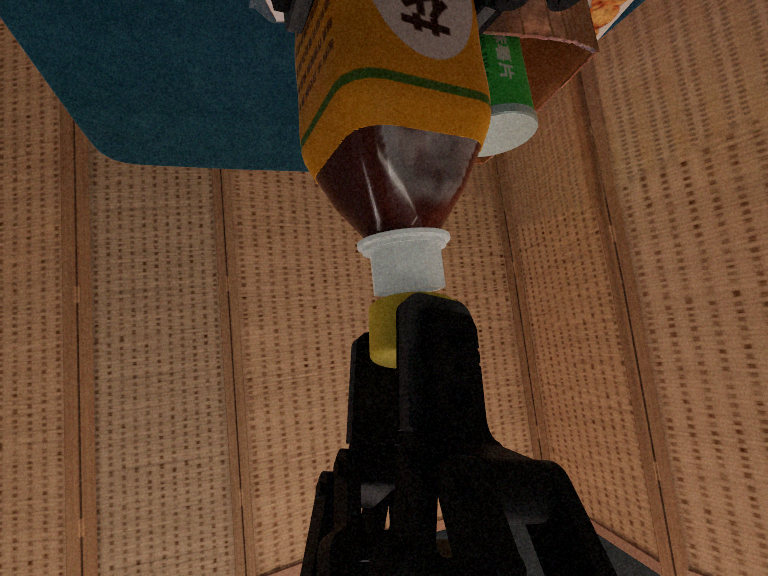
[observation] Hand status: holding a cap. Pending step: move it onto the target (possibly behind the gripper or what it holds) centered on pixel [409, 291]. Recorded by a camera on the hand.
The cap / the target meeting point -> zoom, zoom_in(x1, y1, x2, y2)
zoom_in(360, 220, 500, 360)
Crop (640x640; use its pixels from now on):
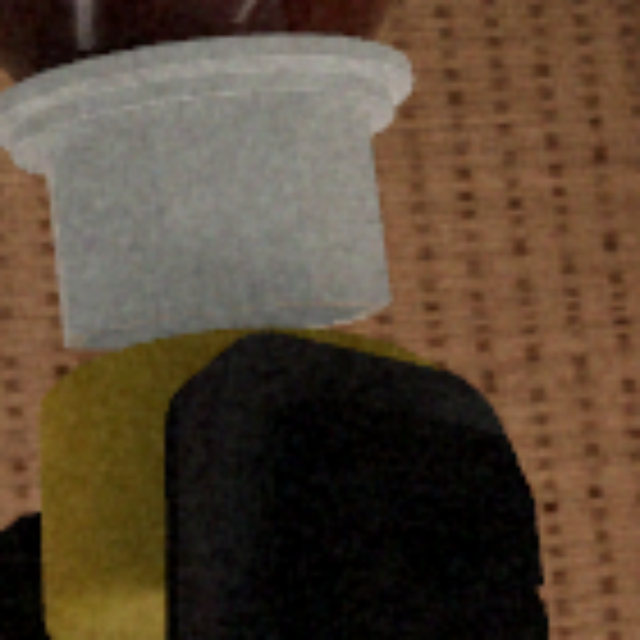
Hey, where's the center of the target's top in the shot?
[224, 327]
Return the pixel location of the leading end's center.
[242, 409]
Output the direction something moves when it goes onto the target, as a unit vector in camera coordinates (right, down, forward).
[-0.11, -0.99, 0.12]
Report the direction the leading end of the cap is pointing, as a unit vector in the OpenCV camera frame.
[-0.03, -0.91, 0.42]
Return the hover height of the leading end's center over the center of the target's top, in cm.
0.63 cm
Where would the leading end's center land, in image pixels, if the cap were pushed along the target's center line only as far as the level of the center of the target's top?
[233, 326]
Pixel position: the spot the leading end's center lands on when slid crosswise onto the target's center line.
[233, 410]
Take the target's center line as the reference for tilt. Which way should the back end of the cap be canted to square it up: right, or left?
It should be canted right.
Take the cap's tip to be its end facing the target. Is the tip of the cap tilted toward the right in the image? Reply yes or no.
yes
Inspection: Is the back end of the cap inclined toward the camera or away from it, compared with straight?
The back end is inclined 18.1° toward the camera.
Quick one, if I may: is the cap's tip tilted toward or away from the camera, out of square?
Away
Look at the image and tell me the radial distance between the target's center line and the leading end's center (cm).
0.07 cm
